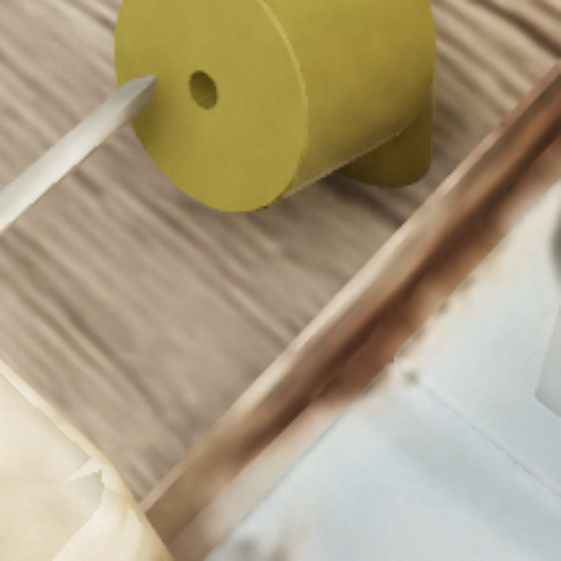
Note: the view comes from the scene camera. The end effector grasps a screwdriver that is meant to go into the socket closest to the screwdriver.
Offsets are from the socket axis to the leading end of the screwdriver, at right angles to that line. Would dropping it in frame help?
Yes
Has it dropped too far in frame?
No
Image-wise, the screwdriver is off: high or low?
High
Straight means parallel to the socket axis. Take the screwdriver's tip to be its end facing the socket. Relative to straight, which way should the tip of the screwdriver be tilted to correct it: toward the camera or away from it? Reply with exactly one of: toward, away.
away
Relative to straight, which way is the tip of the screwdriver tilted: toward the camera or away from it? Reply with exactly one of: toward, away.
toward
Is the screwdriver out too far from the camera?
Yes
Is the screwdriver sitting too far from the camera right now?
Yes
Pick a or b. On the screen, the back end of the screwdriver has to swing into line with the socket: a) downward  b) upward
b
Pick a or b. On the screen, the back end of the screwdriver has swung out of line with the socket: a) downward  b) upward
a
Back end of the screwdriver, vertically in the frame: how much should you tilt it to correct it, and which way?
14°, up
